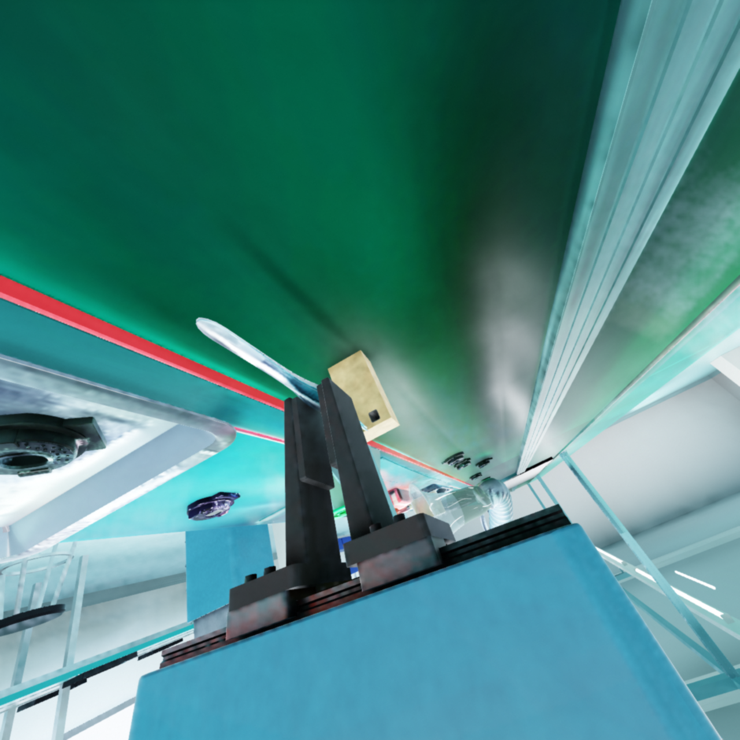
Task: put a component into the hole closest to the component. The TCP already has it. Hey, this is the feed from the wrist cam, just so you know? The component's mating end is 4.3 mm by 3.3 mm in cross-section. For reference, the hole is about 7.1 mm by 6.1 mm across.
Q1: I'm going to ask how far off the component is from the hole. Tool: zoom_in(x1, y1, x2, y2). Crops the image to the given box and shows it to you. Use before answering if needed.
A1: zoom_in(320, 380, 420, 480)
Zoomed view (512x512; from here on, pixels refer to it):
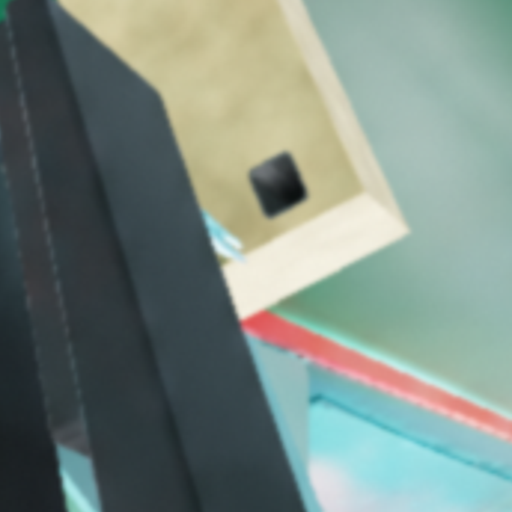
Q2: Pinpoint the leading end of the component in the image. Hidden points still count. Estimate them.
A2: (242, 253)
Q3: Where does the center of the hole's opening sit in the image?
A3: (278, 184)
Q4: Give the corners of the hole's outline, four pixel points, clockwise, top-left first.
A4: (248, 172), (288, 151), (307, 197), (267, 218)
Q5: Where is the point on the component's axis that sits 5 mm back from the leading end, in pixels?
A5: (225, 242)
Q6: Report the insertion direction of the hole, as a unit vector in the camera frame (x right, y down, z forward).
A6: [0.36, 0.41, 0.84]
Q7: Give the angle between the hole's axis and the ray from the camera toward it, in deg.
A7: 26°
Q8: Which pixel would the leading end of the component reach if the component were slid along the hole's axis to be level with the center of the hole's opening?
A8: (246, 256)
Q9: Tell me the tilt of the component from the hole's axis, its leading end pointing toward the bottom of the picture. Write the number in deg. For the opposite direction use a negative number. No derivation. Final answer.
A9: 3
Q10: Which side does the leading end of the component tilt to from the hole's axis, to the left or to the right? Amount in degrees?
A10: Right, 4°
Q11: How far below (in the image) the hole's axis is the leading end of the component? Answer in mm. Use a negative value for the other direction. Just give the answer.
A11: 9
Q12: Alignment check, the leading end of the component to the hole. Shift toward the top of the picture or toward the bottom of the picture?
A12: Up
